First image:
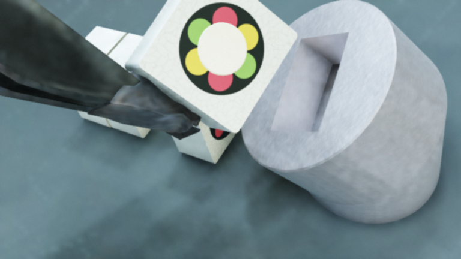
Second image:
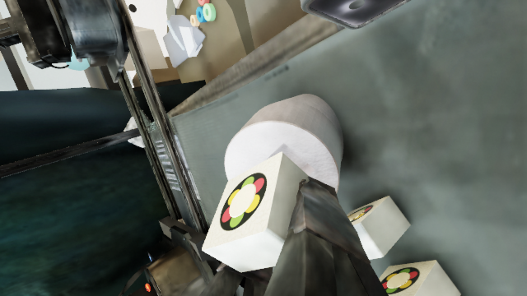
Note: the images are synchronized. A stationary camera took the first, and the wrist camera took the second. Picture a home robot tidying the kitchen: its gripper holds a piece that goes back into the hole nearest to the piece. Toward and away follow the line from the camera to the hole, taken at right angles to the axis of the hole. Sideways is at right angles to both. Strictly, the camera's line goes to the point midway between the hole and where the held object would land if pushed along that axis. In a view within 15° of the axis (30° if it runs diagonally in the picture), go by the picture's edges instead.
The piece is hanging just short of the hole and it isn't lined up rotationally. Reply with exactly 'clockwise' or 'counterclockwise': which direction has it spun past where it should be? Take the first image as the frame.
clockwise

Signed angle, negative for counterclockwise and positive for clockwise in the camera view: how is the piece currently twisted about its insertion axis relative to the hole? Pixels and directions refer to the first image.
11°

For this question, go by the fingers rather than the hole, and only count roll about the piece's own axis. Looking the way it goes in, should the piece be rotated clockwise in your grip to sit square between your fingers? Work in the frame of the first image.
No

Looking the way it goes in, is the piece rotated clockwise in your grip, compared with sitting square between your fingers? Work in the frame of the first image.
Yes

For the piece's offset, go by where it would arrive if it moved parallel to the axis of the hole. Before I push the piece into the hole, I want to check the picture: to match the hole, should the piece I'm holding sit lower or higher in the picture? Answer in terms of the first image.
higher

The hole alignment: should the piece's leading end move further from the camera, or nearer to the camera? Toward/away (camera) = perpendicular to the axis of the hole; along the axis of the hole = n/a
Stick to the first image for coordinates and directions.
Further

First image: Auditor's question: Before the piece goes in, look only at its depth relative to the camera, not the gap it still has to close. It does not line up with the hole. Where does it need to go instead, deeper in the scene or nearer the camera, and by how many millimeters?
Deeper in the scene, 17.0 mm

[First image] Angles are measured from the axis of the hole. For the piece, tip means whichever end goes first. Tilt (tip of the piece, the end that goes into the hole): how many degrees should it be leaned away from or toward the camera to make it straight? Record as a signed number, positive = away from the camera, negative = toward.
16°

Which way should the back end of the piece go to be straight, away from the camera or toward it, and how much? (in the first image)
Toward the camera, 16 degrees.

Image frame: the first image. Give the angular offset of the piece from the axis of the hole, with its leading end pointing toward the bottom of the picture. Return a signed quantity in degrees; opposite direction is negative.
2

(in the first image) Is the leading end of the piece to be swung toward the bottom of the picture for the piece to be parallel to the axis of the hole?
No

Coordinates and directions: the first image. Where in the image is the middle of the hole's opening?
(308, 82)

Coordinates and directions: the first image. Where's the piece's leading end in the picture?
(254, 83)

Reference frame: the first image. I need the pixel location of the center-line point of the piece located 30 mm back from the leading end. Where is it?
(182, 29)

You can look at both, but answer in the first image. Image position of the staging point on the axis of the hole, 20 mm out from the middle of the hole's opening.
(275, 57)

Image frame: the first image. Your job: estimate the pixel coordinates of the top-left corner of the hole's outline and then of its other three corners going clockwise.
(300, 38), (350, 31), (318, 131), (269, 130)

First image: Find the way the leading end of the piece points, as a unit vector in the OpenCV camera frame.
[0.76, 0.54, 0.36]

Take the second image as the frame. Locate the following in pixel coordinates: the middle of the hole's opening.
(278, 175)

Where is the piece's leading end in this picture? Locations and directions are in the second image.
(268, 179)

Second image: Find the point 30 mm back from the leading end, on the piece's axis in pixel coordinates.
(254, 237)

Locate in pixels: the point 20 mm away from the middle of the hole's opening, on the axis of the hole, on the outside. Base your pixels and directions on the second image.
(269, 195)

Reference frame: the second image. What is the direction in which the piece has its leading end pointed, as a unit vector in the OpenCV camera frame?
[0.20, -0.68, 0.71]

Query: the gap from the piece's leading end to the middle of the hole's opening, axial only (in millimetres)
33.4 mm

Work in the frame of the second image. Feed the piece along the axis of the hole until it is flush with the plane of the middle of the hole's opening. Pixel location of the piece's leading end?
(284, 148)

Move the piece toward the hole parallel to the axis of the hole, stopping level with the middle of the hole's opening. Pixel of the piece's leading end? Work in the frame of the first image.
(315, 124)
